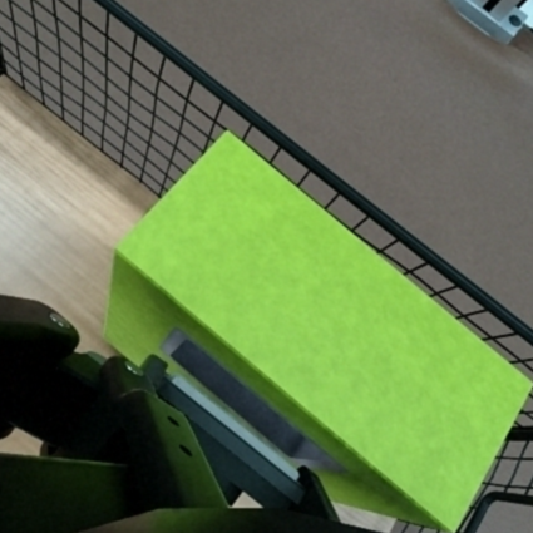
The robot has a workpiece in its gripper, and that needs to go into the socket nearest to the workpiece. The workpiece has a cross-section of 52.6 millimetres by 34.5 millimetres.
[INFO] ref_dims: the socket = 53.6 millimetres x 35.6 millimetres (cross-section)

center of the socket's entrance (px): [243, 403]
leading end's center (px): [232, 417]
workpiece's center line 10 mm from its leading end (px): [212, 444]
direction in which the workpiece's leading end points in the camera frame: [0.62, -0.77, 0.12]
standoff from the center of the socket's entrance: 6 mm
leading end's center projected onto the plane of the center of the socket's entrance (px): [244, 401]
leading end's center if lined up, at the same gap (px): [231, 419]
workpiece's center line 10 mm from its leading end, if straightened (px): [212, 444]
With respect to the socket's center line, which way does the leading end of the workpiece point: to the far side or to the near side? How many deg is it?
near side, 12°
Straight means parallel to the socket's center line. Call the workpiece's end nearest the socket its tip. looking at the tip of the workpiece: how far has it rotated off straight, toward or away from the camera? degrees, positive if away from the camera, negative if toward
-12°
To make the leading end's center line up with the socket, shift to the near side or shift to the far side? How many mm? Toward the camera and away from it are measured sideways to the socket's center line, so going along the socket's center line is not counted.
far side, 4 mm
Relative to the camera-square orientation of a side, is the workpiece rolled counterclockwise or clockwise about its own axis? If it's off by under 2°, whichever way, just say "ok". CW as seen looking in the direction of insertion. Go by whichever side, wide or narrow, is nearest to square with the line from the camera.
clockwise
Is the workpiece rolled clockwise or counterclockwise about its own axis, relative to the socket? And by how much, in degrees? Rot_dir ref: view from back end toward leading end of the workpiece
clockwise, 1°
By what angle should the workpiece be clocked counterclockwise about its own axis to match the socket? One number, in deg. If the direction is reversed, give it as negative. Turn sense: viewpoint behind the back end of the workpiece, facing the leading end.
1
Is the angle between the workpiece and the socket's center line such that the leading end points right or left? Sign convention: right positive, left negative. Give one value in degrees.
1
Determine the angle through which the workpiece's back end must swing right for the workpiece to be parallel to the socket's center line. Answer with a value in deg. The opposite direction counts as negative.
1
